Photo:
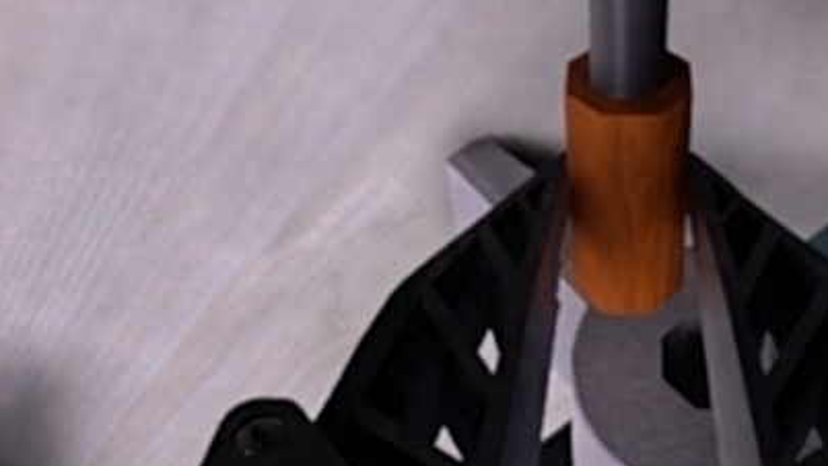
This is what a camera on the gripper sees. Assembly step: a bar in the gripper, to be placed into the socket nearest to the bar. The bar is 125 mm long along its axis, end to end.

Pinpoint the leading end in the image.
[628, 271]
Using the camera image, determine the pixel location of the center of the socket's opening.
[715, 358]
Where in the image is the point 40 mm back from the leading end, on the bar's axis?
[628, 68]
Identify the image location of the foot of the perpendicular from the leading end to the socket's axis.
[728, 262]
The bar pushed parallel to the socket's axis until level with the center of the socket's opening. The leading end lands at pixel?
[625, 367]
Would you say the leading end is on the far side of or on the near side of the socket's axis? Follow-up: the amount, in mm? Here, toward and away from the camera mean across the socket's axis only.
near side, 3.6 mm
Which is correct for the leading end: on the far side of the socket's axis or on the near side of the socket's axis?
near side
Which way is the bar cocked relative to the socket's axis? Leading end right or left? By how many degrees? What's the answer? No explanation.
right, 1°
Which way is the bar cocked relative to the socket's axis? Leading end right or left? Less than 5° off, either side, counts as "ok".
ok
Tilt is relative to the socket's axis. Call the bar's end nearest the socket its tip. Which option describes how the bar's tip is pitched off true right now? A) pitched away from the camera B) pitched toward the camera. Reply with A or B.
B
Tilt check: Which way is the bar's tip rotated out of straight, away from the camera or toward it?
The tip is rotated 4° toward the camera.
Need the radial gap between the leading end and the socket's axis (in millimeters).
16.1 mm
